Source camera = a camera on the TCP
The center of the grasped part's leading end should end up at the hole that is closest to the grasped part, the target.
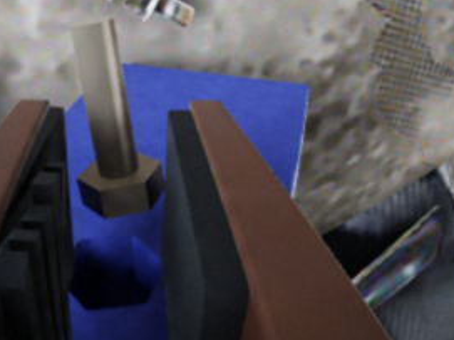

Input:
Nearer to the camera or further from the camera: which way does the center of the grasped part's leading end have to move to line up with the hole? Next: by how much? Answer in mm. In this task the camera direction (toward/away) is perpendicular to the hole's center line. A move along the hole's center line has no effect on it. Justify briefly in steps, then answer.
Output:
Leading end at [124, 196], hole at [110, 269]
Gap along the axis ≈ 15.7 mm
Pushed straight in, it lands at [131, 265]
Its miss has a component of 1.6 px further from the camera
Scale that way ≈ 4.47 px/mm
Offset = 1.6 / 4.47 = 0.4 mm
Answer: nearer, 0.4 mm
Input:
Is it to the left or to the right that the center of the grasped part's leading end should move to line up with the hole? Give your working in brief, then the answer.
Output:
Leading end at [124, 196], hole at [110, 269]
Gap along the axis ≈ 15.7 mm
Pushed straight in, it lands at [131, 265]
Its miss has a component of 21.9 px to the right
Scale that way ≈ 5.99 px/mm
Offset = 21.9 / 5.99 = 3.7 mm
Answer: left
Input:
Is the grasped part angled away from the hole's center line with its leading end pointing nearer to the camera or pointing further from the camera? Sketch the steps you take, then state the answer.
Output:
Leading end at [124, 196]
20 mm back along its center line: [99, 65]
If it were straight, that would be at [110, 75]
The difference has a component of 15.4 px further from the camera
At about 3.42 px/mm, that's 15.4 / 3.42 = 4.5 mm
Its back end leans asin(4.5 / 20) = 13° that way, so its leading end points nearer to the camera
Answer: nearer
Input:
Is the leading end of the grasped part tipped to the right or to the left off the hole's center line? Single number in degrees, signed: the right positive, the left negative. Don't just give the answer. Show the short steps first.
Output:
Leading end at [124, 196]
20 mm back along its center line: [99, 65]
If it were straight, that would be at [110, 75]
The difference has a component of 9.5 px to the left
At about 7.78 px/mm, that's 9.5 / 7.78 = 1.2 mm
Its back end leans asin(1.2 / 20) = 3° that way, so its leading end points to the right
Answer: +3
